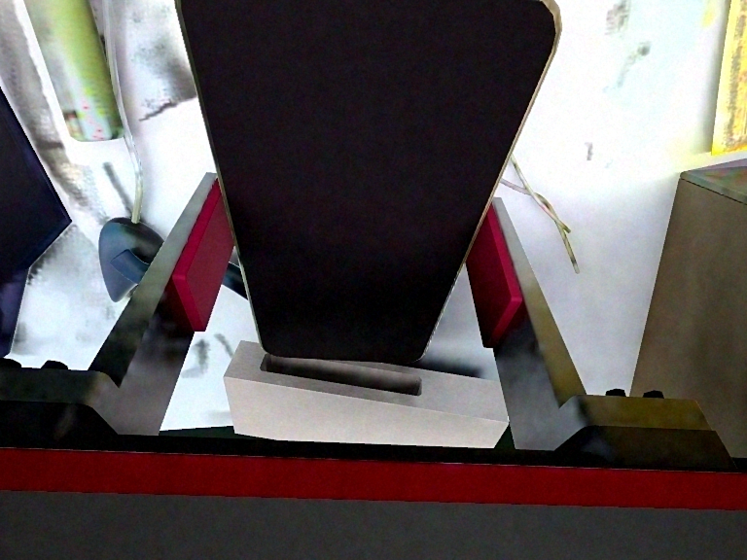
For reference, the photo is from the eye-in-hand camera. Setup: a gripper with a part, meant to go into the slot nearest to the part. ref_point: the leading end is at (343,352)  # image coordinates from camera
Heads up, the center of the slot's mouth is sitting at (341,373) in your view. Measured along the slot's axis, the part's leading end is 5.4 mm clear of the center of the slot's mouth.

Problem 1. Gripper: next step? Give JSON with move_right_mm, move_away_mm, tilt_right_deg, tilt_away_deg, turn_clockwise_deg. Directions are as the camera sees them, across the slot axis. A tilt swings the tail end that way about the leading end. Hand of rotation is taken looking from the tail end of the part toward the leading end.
{"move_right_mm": 0.4, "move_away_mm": -9.0, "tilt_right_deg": 0, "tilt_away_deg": 11, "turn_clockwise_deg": 7}
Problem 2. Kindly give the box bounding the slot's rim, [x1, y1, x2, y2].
[258, 351, 422, 396]
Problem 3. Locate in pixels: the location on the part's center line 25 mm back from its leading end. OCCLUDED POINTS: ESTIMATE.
(345,326)
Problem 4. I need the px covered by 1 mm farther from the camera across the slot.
1.7
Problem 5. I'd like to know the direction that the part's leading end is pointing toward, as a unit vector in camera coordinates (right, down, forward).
[-0.10, 0.61, 0.79]
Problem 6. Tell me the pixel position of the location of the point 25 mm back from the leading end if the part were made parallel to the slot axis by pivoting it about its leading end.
(346,318)
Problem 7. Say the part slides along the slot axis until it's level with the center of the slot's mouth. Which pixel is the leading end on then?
(342,358)
